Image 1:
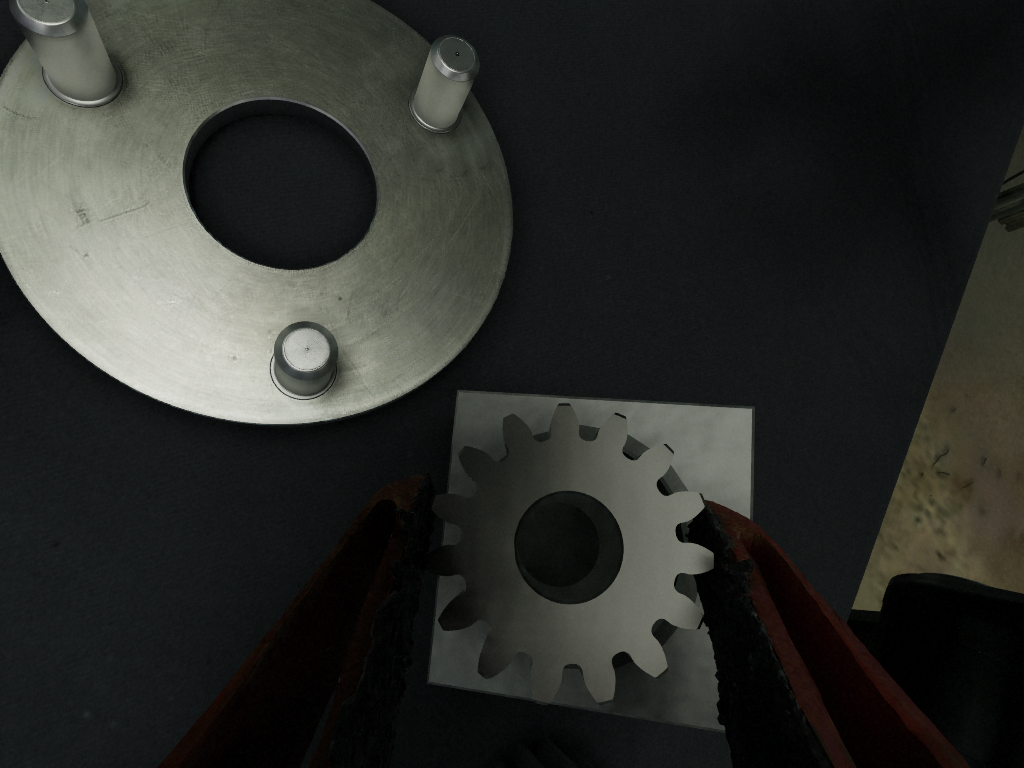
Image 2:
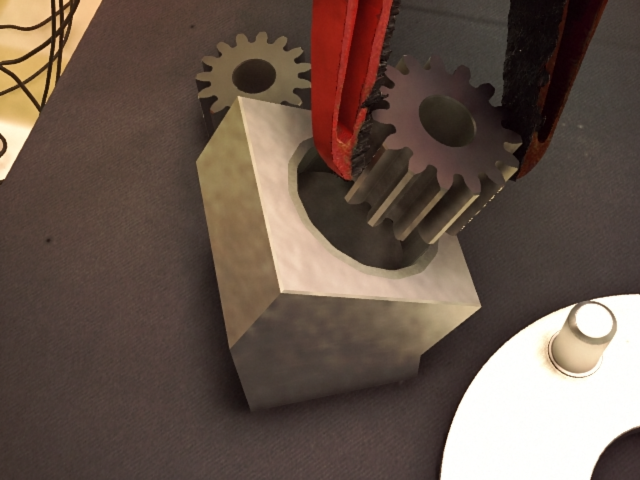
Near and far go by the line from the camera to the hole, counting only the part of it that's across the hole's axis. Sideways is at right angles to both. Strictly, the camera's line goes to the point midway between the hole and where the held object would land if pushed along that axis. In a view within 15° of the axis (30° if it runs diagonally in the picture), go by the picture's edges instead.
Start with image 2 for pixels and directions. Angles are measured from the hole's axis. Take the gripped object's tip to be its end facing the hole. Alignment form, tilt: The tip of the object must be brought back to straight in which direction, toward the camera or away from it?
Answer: The tip must be brought back 10° toward the camera.
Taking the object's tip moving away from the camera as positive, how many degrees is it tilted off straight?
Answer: 10°
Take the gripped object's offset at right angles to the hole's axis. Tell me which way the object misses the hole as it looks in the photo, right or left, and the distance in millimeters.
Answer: Right, 2.7 millimeters
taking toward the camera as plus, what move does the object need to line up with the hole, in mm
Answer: +1.8 mm
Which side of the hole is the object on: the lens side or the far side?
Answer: the far side
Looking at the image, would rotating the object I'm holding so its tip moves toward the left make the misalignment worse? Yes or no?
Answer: No
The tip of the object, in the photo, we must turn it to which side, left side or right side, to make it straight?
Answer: left
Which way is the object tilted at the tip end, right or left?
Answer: Right
